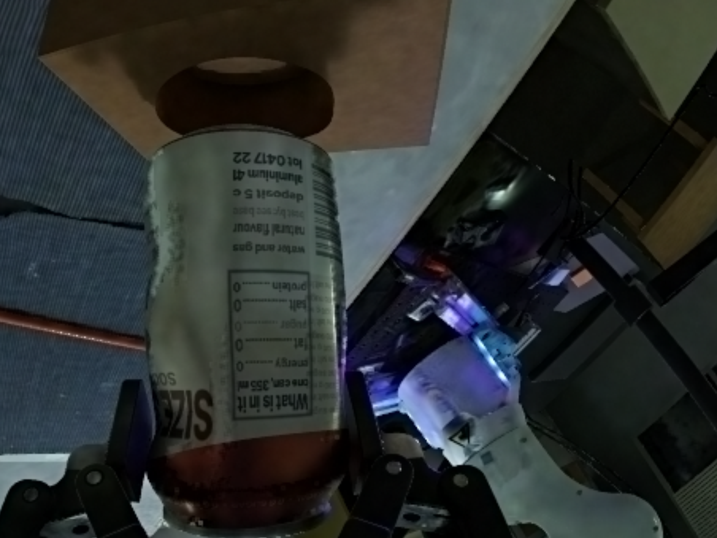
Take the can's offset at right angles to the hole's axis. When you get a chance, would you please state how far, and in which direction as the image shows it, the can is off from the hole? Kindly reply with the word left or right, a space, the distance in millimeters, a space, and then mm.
left 1 mm

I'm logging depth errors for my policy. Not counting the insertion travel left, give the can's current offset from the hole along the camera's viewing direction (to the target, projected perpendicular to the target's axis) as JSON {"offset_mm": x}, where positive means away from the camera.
{"offset_mm": -7}
